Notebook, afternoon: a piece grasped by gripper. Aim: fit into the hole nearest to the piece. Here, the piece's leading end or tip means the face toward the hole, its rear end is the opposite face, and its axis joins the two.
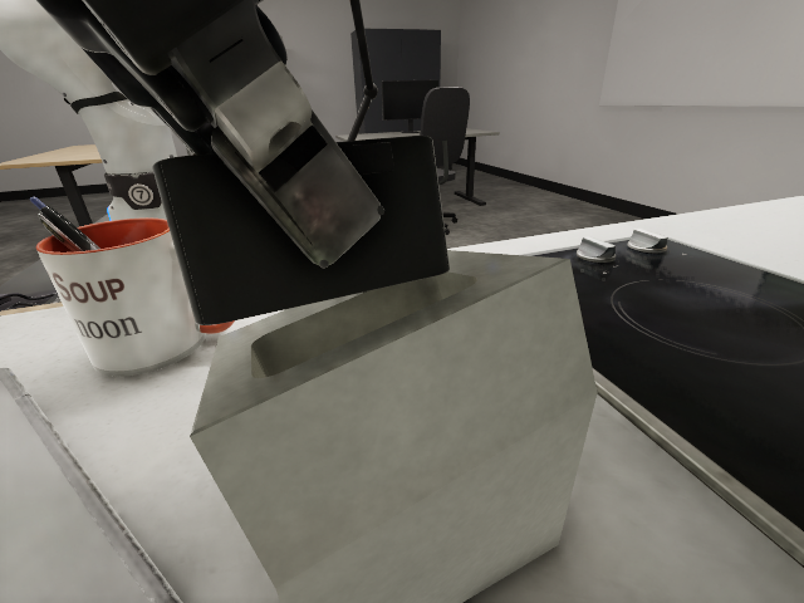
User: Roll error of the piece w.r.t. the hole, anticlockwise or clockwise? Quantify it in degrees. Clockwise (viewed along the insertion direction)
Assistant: Anticlockwise, 1 degree

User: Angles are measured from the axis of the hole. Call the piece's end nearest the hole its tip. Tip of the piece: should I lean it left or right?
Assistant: Right.

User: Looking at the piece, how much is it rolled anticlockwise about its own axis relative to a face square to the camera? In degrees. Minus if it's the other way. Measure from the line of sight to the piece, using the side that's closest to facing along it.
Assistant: 9

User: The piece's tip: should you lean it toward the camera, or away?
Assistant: away

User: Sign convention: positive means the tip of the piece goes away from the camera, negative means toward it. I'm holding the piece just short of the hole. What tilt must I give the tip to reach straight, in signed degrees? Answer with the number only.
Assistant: 2

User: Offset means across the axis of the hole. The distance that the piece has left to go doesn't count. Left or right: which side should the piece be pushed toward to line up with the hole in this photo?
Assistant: right

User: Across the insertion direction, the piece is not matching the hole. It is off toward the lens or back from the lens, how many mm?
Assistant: Toward the lens, 2.9 mm.

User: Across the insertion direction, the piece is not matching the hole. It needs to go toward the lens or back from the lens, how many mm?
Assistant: Back from the lens, 2.9 mm.
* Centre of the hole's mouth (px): (359, 312)
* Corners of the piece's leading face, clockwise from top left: (208, 303), (402, 263), (460, 271), (191, 331)
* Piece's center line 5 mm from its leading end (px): (322, 273)
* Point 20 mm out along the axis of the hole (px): (338, 258)
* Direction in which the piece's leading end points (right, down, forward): [0.16, 0.97, 0.21]
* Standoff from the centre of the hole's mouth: 12.6 mm
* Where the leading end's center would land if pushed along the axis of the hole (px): (339, 322)
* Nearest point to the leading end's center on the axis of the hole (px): (346, 278)
